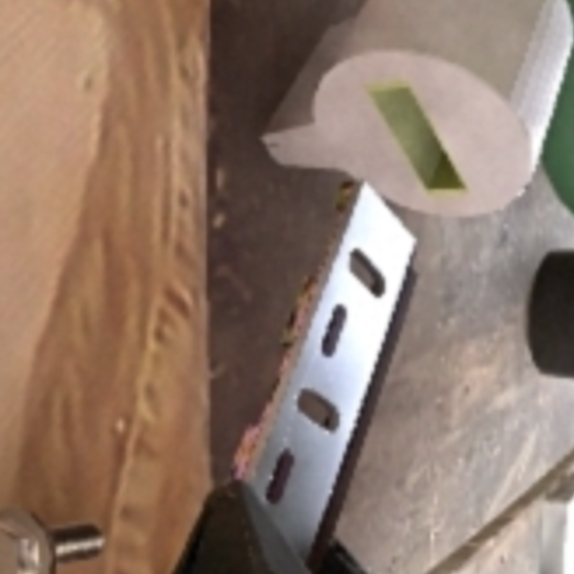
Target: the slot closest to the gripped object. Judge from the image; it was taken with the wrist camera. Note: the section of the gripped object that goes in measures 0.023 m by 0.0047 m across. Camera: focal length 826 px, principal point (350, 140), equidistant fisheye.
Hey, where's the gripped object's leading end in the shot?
(385, 218)
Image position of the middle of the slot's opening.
(419, 141)
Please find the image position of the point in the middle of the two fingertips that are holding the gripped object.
(274, 518)
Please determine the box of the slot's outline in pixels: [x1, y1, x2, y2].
[369, 86, 465, 189]
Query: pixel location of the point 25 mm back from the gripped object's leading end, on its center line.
(342, 343)
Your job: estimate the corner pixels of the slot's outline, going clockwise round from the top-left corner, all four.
(369, 91), (410, 86), (465, 188), (426, 189)
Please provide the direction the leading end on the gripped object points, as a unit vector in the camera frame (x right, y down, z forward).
[0.31, -0.78, 0.54]
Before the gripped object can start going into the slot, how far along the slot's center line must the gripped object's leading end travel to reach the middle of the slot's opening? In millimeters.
20 mm
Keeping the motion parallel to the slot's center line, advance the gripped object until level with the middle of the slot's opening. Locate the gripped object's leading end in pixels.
(421, 140)
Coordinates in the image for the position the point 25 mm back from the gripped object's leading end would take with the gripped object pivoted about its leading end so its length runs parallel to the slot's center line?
(332, 333)
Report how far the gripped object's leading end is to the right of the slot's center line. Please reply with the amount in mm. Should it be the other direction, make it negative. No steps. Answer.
0
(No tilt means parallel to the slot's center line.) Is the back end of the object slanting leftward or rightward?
It slants rightward.
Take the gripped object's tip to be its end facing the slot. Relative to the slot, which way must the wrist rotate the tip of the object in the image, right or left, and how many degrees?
Right, 4.8 degrees
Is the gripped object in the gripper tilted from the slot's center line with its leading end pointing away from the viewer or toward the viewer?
Toward
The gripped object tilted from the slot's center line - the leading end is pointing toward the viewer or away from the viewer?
Toward
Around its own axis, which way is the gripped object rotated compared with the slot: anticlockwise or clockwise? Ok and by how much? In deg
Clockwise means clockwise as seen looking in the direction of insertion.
Anticlockwise, 1.2°
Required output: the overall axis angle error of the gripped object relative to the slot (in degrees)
6.9°
